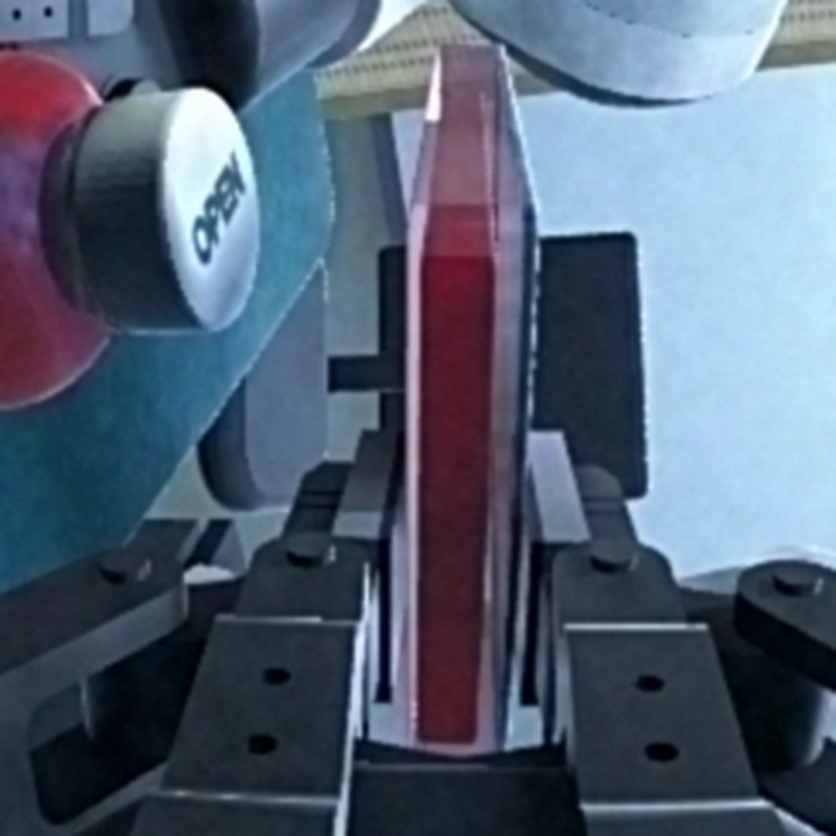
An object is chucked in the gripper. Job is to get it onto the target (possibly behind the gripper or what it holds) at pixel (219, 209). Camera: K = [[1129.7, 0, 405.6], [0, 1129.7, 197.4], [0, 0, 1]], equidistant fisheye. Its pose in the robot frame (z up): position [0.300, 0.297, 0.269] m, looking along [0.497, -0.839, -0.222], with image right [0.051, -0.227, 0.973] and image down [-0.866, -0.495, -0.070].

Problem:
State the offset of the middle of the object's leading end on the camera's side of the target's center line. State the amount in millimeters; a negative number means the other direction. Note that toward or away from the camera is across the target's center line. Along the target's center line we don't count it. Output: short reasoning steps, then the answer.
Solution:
Leading end at [426, 348], target at [219, 209]
Gap along the axis ≈ 34.9 mm
Pushed straight on, it lands at [235, 354]
Its miss has a component of 7.7 px away from the camera
Scale that way ≈ 2.12 px/mm
Offset = 7.7 / 2.12 = 3.6 mm
So: -3.6
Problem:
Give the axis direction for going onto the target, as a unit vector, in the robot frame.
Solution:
[0.00, 0.00, -1.00]
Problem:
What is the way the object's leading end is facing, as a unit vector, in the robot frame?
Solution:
[-0.01, 0.19, -0.98]
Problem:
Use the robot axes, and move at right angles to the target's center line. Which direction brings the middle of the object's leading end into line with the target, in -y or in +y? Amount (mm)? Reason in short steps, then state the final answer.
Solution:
Move down in the image ≈ -25.9 mm, along [-0.89, -0.45, 0.00]
Move away from the camera ≈ -3.6 mm, along [0.45, -0.89, 0.00]
y: -25.9 × -0.45 + -3.6 × -0.89 = 14.9 mm
So: +y, 14.9 mm
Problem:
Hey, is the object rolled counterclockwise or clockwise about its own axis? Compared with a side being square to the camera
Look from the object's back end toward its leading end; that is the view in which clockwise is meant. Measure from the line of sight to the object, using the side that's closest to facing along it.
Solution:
Counterclockwise
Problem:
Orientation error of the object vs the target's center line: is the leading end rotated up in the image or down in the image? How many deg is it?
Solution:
Up, 4°
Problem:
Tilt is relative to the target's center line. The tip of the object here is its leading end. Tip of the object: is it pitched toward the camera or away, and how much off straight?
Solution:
Toward, 10°
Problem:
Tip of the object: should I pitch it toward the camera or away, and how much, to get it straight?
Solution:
Away, 10°
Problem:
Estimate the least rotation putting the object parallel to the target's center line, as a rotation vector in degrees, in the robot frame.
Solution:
[-11, -1, 0]
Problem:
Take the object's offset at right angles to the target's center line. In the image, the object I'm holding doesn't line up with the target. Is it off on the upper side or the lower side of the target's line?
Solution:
lower
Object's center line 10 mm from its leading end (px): [485, 349]
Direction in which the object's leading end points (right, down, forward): [-1.00, -0.02, 0.05]
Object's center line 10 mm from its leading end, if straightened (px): [484, 345]
